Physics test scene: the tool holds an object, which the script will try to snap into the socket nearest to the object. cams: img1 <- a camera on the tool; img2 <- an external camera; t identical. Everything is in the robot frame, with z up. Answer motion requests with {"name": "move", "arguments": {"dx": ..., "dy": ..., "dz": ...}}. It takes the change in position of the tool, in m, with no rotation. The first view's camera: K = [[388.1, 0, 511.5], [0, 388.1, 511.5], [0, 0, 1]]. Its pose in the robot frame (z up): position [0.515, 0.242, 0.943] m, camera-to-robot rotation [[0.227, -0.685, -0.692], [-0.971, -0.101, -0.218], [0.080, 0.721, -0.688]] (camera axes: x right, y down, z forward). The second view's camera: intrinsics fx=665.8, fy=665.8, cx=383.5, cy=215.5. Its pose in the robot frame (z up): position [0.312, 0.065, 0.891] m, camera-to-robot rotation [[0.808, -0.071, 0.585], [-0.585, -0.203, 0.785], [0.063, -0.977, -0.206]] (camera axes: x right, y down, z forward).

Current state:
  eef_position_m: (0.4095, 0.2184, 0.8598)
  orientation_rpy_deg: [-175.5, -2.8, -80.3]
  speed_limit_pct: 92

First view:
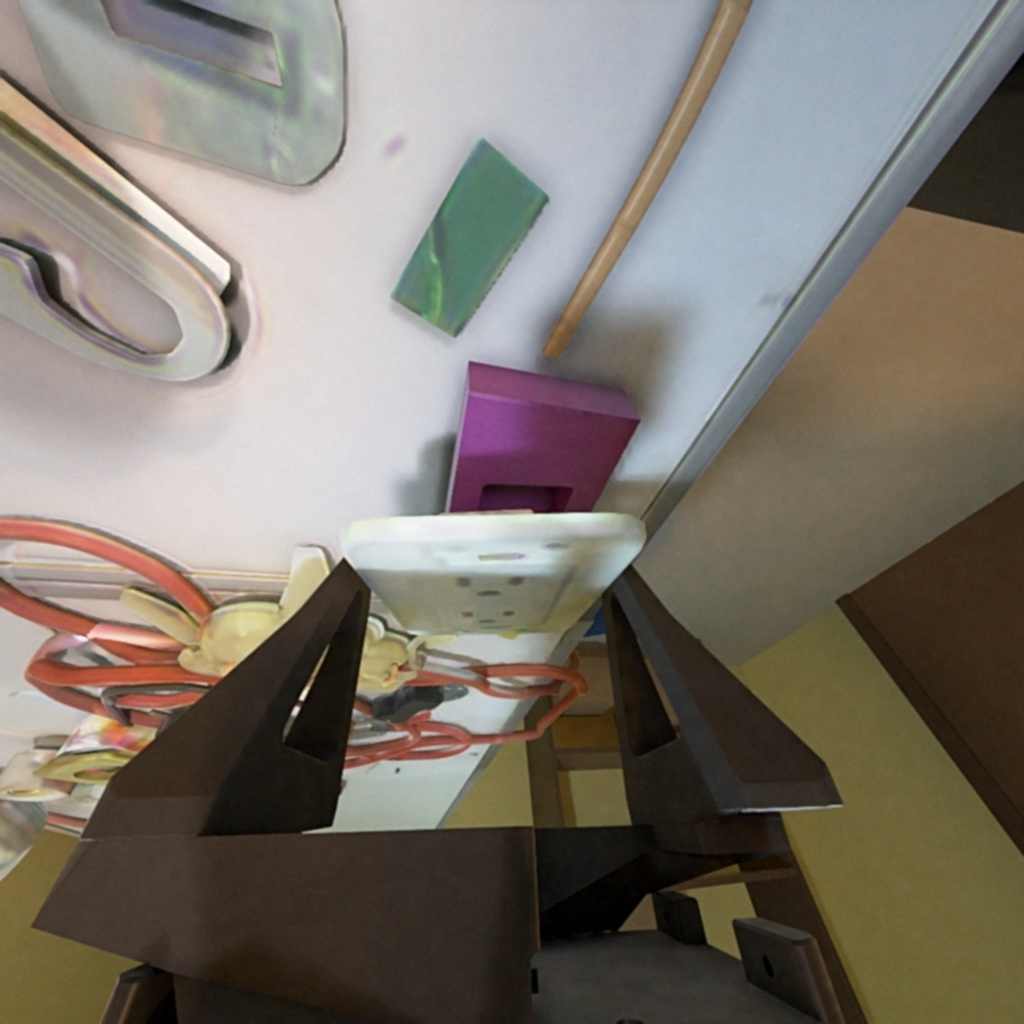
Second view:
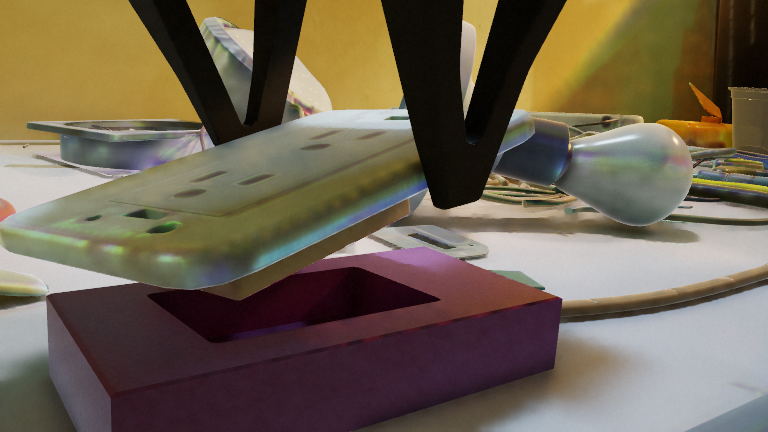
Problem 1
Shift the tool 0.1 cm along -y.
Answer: {"name": "move", "arguments": {"dx": 0.0000, "dy": -0.0010, "dz": 0.0000}}
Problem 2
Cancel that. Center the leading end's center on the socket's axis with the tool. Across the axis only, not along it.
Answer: {"name": "move", "arguments": {"dx": -0.0043, "dy": -0.0123, "dz": 0.0000}}
